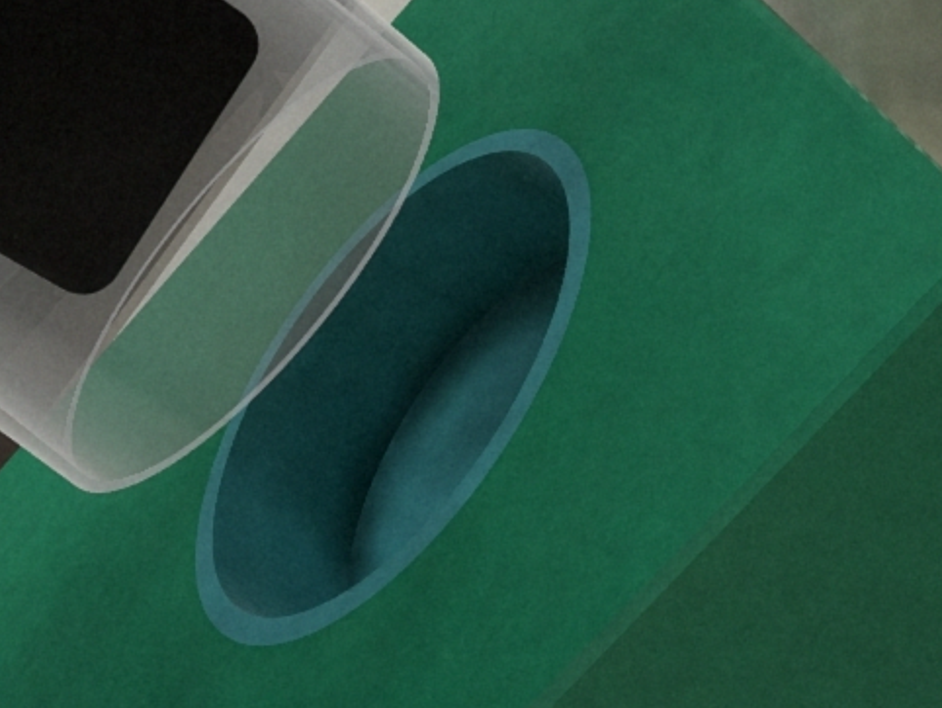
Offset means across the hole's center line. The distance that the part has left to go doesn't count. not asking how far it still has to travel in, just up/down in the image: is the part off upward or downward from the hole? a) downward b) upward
b
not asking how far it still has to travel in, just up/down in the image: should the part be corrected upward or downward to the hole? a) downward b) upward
a
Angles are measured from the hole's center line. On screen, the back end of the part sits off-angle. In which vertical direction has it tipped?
Up
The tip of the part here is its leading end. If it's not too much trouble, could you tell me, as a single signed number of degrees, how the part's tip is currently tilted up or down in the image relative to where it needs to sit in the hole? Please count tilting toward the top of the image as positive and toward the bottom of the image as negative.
-4°
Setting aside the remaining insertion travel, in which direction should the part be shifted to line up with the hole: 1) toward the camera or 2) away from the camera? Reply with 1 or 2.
2
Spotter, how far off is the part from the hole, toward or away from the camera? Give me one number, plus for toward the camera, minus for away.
+1.0 mm
